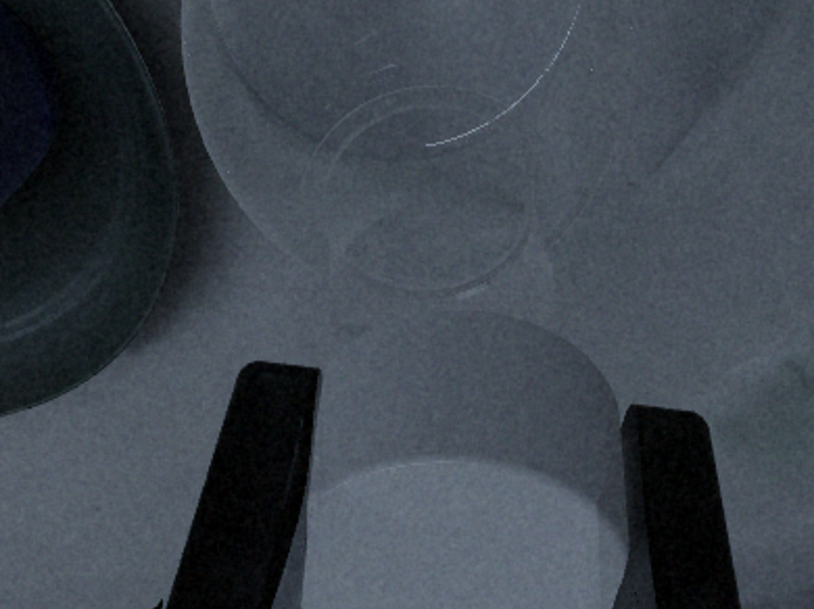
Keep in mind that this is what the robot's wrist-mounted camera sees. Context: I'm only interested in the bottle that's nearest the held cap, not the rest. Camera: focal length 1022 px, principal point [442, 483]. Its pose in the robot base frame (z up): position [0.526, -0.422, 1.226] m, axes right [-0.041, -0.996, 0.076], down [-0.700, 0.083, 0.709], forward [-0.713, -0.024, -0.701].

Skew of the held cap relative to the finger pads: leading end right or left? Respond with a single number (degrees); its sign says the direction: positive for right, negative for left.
0
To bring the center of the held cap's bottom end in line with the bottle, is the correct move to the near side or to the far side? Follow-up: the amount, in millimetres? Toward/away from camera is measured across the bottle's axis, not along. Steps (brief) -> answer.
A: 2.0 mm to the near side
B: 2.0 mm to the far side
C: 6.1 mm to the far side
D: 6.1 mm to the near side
Leading end at [463, 433], bottle at [432, 220]
Gap along the axis ≈ 42.1 mm
Pushed straight on, it lands at [432, 205]
Its miss has a component of 14.4 px to the near side
Scale that way ≈ 7.1 px/mm
Offset = 14.4 / 7.1 = 2.0 mm
=> B
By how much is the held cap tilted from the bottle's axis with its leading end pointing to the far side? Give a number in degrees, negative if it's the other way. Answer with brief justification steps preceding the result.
If it were straight, the held cap would be seen about 43° from end-on
It's seen about 45° from end-on
Its back end leans 45 - 43 = 2° to the far side, so its leading end points to the near side
=> -2
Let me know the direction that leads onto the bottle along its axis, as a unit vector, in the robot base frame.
[0.00, 0.00, -1.00]
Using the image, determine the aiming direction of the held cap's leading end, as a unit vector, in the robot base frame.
[0.03, -0.13, -0.99]
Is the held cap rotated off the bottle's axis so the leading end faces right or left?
Right
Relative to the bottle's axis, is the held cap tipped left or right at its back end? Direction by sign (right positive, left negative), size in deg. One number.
-8
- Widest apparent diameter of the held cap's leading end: 310 px
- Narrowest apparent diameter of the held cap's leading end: 223 px
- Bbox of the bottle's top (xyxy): [299, 91, 562, 326]
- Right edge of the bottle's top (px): [563, 202]
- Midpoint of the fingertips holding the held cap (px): [462, 455]
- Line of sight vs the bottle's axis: 31°
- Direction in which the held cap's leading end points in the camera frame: [0.06, -0.74, 0.68]
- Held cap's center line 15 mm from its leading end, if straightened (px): [479, 552]
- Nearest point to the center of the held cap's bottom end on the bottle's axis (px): [461, 449]
